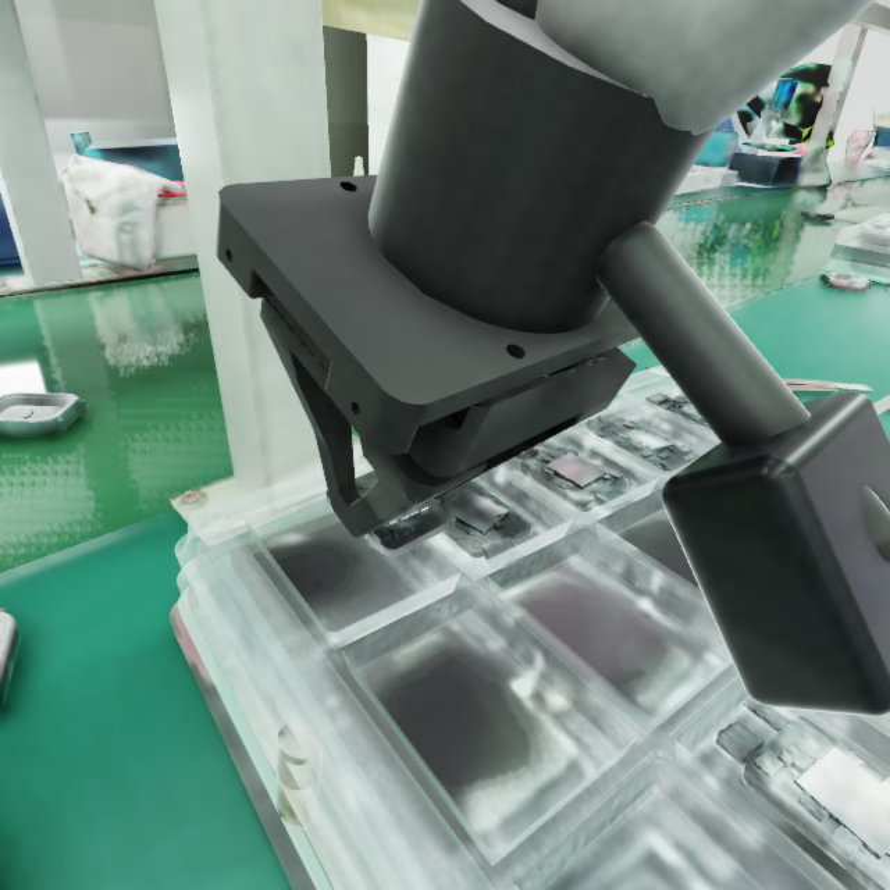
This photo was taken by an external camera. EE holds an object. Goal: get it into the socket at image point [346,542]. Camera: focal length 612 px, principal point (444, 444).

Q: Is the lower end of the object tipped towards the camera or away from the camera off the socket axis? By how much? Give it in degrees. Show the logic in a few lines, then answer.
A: Lower end at (389, 511)
10 mm back along its center line: (390, 487)
If it were straight, that would be at (389, 486)
The difference has a component of 1.0 px towards the camera
At about 1.67 px/mm, that's 1.0 / 1.67 = 0.6 mm
Its top leans asin(0.6 / 10) = 3° that way, so its lower end points away from the camera
So: 3° away

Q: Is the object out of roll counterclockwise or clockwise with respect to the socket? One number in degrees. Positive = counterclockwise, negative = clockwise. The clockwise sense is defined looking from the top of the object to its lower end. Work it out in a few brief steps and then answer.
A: Across its lower end, its midline runs from (354, 527) to (421, 495)
Matched to the socket, that would run from (352, 525) to (424, 498)
So it's rolled about 6° counterclockwise
So: 6

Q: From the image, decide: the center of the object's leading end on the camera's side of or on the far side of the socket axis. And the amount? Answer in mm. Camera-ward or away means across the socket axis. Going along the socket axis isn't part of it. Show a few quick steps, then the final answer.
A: Lower end at (389, 511), socket at (346, 542)
Gap along the axis ≈ 4.0 mm
Pushed straight in, it lands at (389, 520)
Its miss has a component of 20.4 px away from the camera
Scale that way ≈ 1.84 px/mm
Offset = 20.4 / 1.84 = 11.1 mm
So: 11.1 mm to the far side

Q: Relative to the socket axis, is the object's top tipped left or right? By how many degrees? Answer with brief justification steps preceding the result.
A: Lower end at (389, 511)
10 mm back along its center line: (390, 487)
If it were straight, that would be at (389, 486)
The difference has a component of 1.0 px right
At about 3.01 px/mm, that's 1.0 / 3.01 = 0.3 mm
Its top leans asin(0.3 / 10) = 2° that way, so its lower end points left
So: 2° right

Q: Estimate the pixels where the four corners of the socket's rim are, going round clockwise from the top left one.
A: (242, 516), (358, 477), (460, 571), (328, 634)

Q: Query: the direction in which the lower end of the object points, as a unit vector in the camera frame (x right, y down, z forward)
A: [-0.08, 0.84, 0.54]

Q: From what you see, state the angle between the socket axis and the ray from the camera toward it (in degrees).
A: 51
